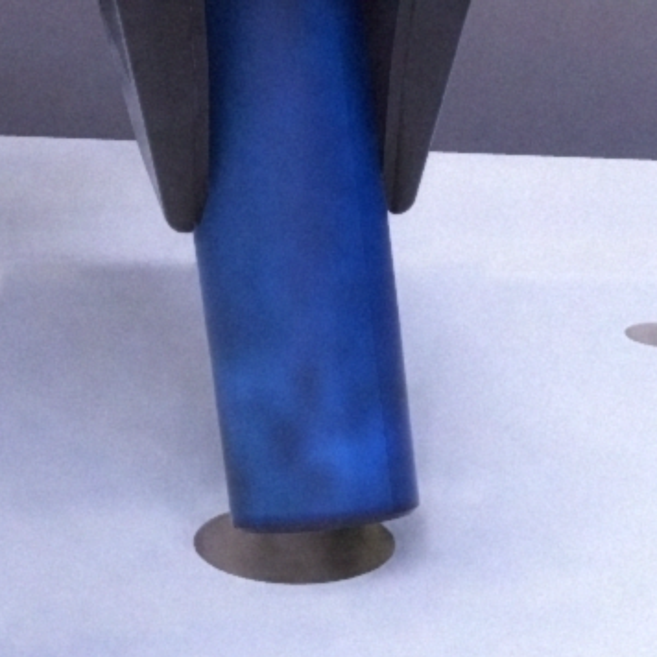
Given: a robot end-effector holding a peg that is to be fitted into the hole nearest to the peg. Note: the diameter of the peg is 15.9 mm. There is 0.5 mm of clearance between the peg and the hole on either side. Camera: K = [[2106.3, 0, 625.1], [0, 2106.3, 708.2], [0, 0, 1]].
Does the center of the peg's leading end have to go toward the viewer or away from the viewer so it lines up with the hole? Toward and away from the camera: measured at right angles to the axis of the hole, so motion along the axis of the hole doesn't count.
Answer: Away
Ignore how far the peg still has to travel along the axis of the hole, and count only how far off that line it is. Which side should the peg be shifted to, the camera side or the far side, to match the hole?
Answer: The far side, 4 mm.
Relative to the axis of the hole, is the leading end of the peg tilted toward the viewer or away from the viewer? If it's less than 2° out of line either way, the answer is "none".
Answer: Toward
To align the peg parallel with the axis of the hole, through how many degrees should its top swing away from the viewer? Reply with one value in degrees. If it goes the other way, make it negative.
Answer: -17
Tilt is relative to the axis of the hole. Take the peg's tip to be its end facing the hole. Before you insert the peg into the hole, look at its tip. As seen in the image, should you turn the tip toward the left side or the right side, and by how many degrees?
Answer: The left side, 7 degrees
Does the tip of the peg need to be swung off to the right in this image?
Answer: No.
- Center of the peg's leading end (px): x=327, y=519
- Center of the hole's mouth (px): x=295, y=540
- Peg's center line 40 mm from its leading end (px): x=266, y=25
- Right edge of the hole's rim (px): x=394, y=542
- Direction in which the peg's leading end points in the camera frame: [0.09, 0.97, 0.22]
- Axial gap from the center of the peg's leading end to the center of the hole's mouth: 4 mm
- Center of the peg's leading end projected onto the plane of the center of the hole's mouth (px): x=326, y=560
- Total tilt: 18°
